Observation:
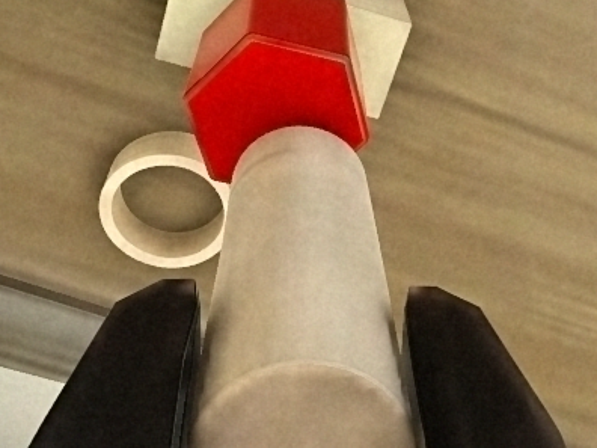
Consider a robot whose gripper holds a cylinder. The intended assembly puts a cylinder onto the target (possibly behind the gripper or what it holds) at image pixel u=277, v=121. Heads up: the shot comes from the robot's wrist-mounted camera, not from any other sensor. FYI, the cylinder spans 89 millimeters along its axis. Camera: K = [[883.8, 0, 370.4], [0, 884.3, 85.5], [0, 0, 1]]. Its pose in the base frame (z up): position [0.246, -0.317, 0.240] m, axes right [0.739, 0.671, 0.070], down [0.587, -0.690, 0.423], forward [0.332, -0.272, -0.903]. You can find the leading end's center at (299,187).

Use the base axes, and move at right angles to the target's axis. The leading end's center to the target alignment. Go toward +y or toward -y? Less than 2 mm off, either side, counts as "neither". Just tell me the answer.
+y
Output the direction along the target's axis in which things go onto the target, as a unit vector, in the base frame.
[0.00, 0.00, -1.00]
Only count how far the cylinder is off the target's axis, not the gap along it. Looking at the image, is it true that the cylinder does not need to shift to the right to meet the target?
Yes
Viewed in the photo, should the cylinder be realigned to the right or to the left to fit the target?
Left
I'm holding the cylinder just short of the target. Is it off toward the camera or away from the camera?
It's off away from the camera.
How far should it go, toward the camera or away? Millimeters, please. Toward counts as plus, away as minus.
+13.6 mm
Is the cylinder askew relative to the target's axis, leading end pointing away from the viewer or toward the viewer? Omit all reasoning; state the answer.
Away
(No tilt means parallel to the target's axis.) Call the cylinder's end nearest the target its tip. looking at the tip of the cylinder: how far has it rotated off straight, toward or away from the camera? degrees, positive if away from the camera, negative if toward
+9°
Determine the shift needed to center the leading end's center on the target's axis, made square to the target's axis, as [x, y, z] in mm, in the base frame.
[-12.6, 7.3, 0.0]
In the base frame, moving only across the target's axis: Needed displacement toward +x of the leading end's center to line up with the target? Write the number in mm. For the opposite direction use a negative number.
-12.6
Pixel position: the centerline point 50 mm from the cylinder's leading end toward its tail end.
(297,304)
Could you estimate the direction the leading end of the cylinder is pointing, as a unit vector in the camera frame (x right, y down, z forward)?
[-0.07, -0.28, 0.96]
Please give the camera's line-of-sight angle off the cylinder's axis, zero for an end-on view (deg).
23°
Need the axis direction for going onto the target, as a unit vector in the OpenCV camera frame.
[-0.07, -0.42, 0.90]
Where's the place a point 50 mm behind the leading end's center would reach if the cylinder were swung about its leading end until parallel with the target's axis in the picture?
(298,342)
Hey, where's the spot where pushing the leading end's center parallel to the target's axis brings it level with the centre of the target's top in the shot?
(299,175)
